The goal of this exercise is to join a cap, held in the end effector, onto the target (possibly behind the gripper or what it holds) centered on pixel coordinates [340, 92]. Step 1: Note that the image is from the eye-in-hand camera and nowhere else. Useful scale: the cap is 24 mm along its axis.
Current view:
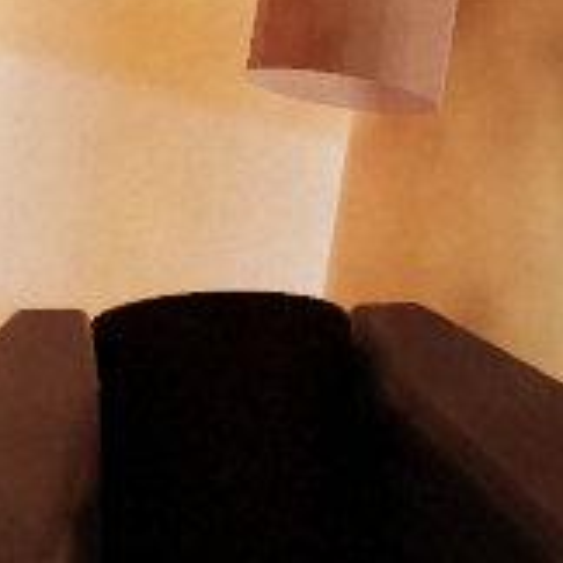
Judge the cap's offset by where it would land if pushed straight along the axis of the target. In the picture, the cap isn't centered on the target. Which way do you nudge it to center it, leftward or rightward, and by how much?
Rightward, 5 mm

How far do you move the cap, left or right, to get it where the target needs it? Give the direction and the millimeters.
5 mm right

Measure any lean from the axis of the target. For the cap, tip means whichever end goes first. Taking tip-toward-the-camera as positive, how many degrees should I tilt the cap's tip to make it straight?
10 degrees

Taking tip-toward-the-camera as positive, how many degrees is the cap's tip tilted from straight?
-10 degrees

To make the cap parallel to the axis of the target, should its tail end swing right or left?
left

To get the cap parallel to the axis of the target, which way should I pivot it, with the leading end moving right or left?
right

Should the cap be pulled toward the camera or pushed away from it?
pulled

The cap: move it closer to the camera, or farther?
Closer
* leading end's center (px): [218, 317]
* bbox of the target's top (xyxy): [242, 68, 438, 115]
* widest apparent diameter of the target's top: 200 px
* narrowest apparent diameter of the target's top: 33 px
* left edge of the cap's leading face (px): [85, 322]
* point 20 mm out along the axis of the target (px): [280, 459]
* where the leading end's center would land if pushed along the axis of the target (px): [258, 85]
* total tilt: 16°
